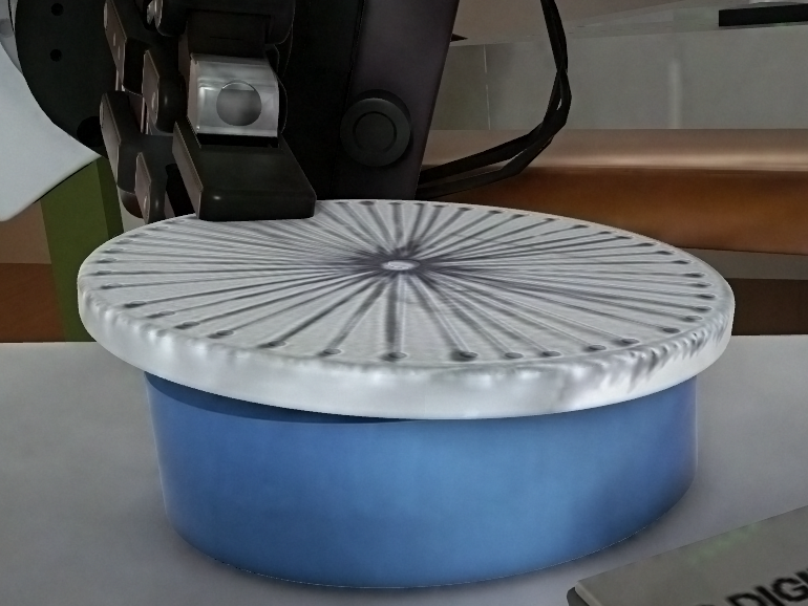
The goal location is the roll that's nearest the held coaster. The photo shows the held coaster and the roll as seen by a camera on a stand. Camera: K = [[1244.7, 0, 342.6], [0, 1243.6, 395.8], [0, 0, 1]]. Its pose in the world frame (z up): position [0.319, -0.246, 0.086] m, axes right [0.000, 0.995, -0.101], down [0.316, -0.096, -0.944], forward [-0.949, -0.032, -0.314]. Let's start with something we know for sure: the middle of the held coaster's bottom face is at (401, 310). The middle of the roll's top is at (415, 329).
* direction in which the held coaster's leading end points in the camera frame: [-0.02, 0.93, 0.35]
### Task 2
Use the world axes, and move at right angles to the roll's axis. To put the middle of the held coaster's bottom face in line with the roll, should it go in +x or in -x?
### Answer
-x
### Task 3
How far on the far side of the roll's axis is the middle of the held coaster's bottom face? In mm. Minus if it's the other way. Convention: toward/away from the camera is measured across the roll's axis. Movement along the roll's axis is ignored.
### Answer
-16.1
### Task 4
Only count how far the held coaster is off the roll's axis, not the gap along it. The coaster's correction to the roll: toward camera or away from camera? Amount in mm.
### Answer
Away from camera, 16.1 mm.
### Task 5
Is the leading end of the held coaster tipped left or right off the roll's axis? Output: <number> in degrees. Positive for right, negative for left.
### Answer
-7
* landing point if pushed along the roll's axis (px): (405, 356)
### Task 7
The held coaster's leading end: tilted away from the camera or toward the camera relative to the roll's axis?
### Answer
away
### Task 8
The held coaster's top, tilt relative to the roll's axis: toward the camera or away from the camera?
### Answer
toward
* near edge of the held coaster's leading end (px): (408, 428)
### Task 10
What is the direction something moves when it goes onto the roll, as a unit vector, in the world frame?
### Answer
[0.00, 0.00, -1.00]
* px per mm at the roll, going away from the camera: 1.5
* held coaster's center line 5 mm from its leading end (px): (403, 280)
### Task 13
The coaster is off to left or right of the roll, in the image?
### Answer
Left
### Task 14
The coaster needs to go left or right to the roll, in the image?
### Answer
Right
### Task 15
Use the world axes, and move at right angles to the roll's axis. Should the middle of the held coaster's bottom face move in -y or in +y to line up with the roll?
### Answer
+y
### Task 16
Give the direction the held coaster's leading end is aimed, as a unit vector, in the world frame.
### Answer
[-0.04, -0.13, -0.99]
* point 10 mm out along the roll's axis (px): (410, 274)
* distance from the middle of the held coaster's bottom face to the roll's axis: 16.2 mm
